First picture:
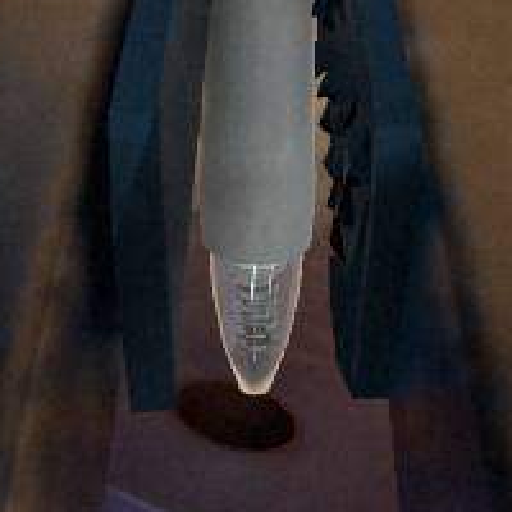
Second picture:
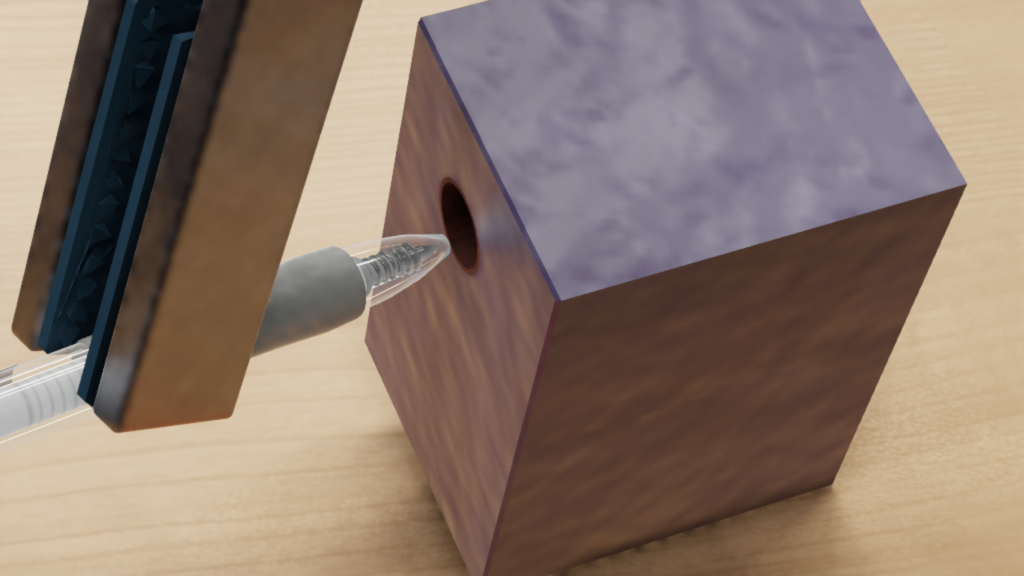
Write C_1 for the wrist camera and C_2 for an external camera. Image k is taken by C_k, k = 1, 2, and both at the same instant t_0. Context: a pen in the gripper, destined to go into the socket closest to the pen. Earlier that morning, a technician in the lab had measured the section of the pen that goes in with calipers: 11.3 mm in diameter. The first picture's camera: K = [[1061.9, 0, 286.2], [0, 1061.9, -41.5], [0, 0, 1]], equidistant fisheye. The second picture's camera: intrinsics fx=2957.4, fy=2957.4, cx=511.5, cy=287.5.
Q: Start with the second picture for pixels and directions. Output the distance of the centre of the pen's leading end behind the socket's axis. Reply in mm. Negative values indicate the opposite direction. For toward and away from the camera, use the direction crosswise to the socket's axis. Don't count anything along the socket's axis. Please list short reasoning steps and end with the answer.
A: The second picture: leading end at (443, 244), socket at (459, 226)
The first picture: leading end at (254, 386), socket at (235, 414)
Let g be the gap along the axis, d the offset away from the second picture's camera, and s the offset downward in the second picture
s ≈ 1.9 mm
In the second picture it looks 2.8 mm out along the axis: 0.95 g + 0.3 d = 2.8
In the first picture it looks 1.1 mm across the axis (right is positive): 0.68 d - 0.73 s = 1.1
Solving: g = 1.8 mm, d = 3.7 mm
Answer: 3.7

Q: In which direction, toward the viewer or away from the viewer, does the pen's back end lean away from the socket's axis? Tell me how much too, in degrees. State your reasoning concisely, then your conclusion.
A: If it were straight, the pen would be seen about 73° from end-on
It's seen about 58° from end-on
Its back end leans 73 - 58 = 15° toward the viewer, so its leading end points away from the viewer
Answer: toward, 15 degrees

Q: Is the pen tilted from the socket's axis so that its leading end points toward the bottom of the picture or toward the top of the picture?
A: up
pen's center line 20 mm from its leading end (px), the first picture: (256, 218)
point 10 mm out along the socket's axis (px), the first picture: (259, 332)
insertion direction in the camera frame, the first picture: [-0.26, 0.96, 0.09]
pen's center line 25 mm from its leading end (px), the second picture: (301, 298)
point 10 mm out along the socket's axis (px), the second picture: (394, 244)
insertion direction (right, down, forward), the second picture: [0.91, -0.26, 0.32]
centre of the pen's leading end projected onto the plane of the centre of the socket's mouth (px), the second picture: (455, 241)
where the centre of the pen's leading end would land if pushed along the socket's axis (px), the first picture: (250, 400)
